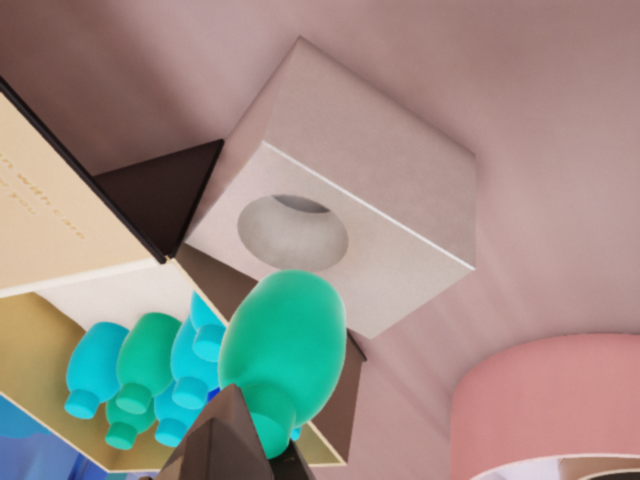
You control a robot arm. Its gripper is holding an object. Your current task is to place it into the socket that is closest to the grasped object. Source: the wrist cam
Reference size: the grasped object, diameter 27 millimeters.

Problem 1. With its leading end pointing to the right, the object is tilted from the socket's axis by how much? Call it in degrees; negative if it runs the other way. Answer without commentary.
4.2
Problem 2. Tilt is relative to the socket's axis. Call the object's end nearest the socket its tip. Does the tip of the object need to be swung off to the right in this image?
No.
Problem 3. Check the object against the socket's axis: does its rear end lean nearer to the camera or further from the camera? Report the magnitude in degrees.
15.1° nearer
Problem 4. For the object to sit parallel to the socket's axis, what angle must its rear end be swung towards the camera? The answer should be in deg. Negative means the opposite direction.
-15.1
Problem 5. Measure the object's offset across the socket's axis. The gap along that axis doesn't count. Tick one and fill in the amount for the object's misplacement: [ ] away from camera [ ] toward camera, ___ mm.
Toward camera, 2 mm
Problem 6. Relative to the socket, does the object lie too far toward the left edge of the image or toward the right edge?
It lies too far toward the right edge.
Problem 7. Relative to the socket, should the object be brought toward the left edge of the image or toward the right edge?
It should be brought toward the left edge.
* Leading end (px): [298, 306]
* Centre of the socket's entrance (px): [292, 236]
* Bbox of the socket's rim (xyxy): [237, 194, 348, 273]
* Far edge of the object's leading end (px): [288, 341]
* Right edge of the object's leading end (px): [345, 320]
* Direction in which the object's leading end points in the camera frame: [0.18, -0.51, 0.84]
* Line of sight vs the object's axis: 39.3°
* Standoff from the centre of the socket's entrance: 23 mm
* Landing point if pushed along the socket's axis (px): [315, 236]
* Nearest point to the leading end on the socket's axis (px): [274, 305]
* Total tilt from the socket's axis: 15.6°
